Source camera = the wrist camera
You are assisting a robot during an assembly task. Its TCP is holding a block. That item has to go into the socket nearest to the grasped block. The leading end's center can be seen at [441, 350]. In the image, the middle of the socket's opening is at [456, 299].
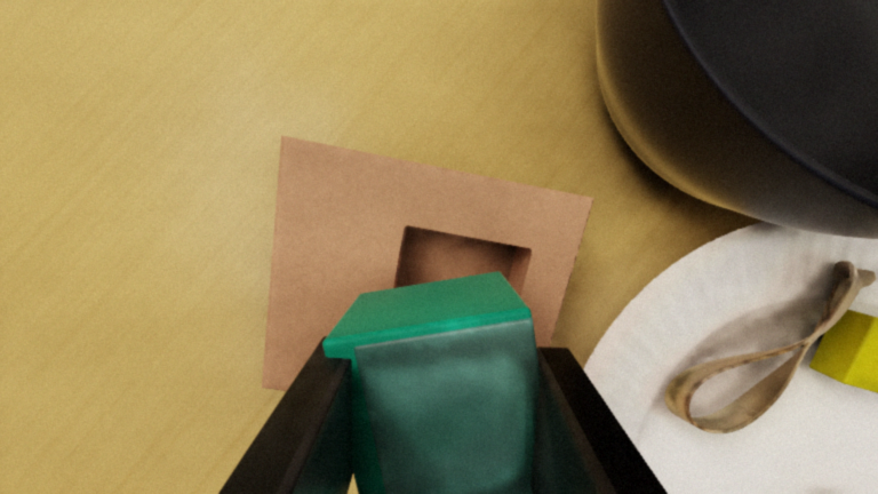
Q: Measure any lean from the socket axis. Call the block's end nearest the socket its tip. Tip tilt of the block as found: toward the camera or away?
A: As found, the tip is tilted 4° away from the camera.

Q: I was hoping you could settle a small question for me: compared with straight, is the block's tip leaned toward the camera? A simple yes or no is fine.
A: No

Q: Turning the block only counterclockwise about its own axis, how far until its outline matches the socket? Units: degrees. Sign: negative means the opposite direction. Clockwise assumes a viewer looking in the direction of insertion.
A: -20

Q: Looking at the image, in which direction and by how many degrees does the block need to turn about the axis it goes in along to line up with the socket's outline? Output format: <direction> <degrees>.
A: clockwise 20

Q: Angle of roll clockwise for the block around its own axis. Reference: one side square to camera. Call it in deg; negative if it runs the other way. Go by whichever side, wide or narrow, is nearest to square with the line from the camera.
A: -8

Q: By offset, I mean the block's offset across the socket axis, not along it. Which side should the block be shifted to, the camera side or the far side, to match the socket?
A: The camera side, 5.0 mm.

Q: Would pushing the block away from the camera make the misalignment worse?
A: Yes
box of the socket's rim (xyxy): [383, 224, 533, 366]
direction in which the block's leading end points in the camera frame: [0.00, -0.16, 0.99]
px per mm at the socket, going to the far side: 3.2
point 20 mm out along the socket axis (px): [462, 333]
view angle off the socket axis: 23°
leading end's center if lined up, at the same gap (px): [461, 329]
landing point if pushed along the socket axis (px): [440, 317]
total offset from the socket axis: 7.2 mm
